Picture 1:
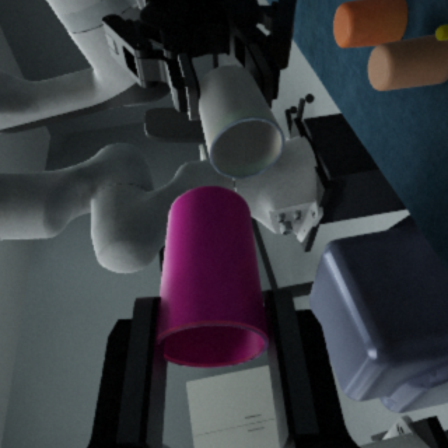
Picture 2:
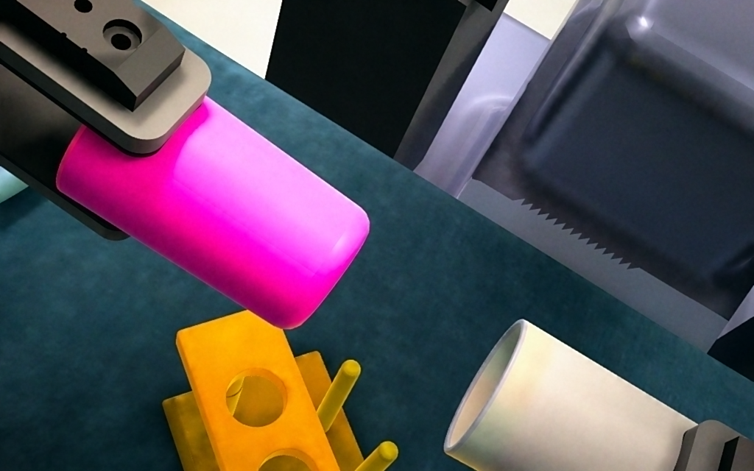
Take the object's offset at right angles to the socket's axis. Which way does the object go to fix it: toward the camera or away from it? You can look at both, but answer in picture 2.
Away from the camera, 26.5 mm.
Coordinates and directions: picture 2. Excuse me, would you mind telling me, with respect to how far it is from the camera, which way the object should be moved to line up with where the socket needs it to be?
Farther from the camera
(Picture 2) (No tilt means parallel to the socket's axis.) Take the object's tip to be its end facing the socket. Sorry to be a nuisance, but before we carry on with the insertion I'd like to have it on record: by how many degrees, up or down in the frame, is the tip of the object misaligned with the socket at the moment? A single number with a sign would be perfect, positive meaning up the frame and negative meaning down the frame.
-5°
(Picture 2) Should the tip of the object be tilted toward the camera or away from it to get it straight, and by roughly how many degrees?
Toward the camera, 7°
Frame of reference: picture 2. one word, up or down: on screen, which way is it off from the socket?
up
